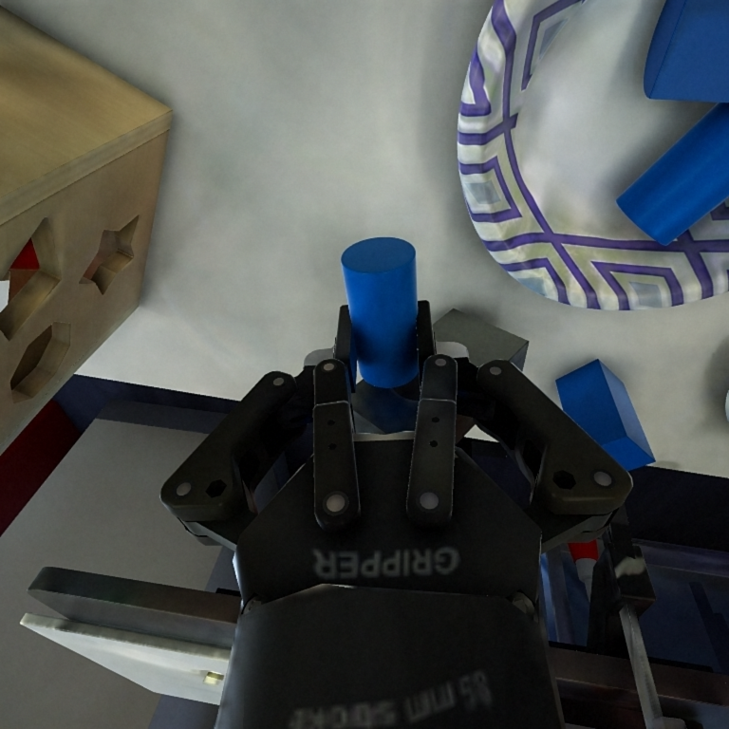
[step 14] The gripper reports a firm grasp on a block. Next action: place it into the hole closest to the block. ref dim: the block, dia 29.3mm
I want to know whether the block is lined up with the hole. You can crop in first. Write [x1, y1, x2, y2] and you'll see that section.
[300, 210, 550, 460]
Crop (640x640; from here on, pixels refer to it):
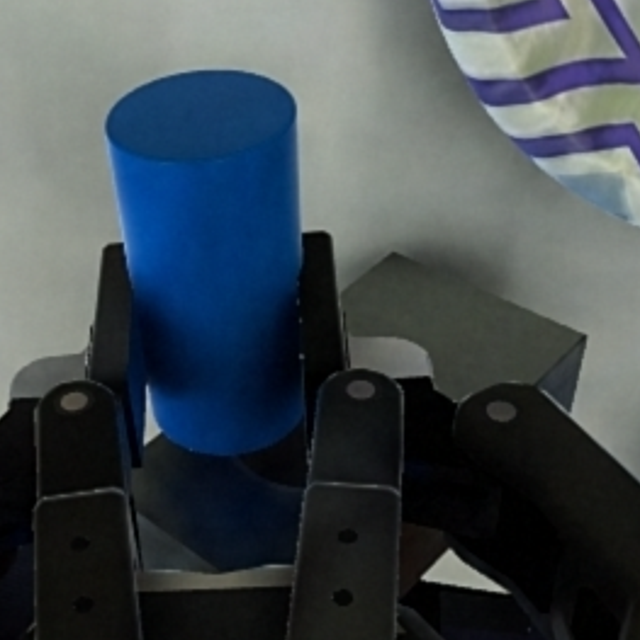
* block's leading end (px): (229, 401)
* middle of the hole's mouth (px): (308, 430)
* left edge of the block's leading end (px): (152, 405)
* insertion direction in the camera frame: [0.10, 0.72, 0.68]
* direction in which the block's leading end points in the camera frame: [0.11, 0.74, 0.67]
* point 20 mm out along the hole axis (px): (307, 353)
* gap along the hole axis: 1.0 cm
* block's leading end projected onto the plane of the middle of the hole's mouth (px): (231, 436)
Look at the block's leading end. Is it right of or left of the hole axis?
left
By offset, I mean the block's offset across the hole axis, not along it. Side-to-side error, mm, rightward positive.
-15 mm
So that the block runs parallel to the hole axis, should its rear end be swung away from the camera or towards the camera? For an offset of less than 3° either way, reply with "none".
none
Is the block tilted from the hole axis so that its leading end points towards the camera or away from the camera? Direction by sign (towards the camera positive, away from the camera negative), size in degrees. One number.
1
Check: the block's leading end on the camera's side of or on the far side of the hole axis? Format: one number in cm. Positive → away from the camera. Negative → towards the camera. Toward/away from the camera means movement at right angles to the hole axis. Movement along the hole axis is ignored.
-0.1
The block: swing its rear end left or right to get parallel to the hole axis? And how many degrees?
right, 1°
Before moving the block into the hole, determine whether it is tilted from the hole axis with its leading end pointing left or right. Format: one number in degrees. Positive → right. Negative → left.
1
